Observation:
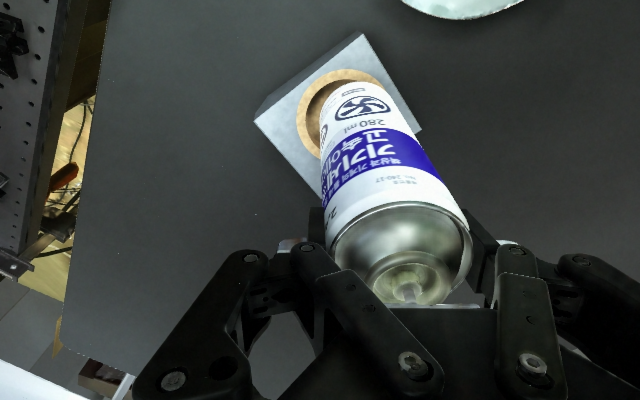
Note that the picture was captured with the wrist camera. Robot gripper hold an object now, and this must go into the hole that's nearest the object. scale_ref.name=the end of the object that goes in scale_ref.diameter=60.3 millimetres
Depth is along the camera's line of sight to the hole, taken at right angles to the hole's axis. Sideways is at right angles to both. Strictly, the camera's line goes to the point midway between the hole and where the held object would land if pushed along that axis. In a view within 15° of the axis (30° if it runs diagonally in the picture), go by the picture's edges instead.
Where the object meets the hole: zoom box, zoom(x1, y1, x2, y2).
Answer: zoom(200, 0, 570, 370)
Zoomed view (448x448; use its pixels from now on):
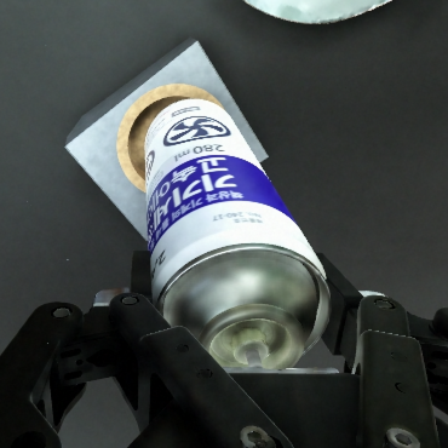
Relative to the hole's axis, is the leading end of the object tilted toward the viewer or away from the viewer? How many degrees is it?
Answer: 1.0° toward
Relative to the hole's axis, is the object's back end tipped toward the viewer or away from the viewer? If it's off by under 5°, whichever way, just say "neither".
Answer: neither
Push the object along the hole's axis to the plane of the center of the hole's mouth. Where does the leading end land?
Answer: (188, 140)
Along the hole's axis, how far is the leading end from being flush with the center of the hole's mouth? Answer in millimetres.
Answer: Can't tell exactly from this far: probably 3 to 34 mm. A closer look would settle it.
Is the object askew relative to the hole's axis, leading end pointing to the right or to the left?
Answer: right
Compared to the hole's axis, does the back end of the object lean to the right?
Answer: no
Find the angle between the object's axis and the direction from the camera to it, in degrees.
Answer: 20.7
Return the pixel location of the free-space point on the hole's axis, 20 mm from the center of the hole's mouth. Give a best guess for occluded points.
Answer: (179, 154)
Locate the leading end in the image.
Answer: (190, 143)
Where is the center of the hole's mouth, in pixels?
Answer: (175, 145)
